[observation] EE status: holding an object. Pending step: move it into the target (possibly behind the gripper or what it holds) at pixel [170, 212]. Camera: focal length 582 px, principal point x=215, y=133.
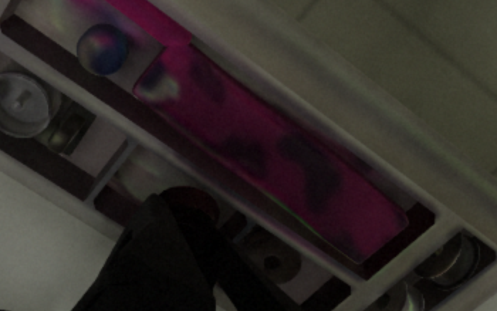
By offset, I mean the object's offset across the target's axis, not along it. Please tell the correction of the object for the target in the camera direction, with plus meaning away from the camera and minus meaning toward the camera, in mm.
+5.9 mm
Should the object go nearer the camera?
No
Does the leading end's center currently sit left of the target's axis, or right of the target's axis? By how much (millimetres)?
right, 4.9 mm
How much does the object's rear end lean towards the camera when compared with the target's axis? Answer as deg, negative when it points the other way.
-11
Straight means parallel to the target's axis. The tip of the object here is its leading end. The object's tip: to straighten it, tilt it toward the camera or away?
Away, by 11°.
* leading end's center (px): x=186, y=210
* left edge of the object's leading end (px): x=153, y=203
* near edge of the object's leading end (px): x=192, y=186
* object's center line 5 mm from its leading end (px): x=184, y=222
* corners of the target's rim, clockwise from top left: x=138, y=143, x=252, y=220, x=198, y=274, x=88, y=205
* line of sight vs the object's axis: 46 deg
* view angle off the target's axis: 36 deg
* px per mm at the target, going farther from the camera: 2.6
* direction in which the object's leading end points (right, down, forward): [0.09, -0.61, 0.79]
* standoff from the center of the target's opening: 5.3 mm
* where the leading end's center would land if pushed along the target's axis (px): x=188, y=200
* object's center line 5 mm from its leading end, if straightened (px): x=184, y=219
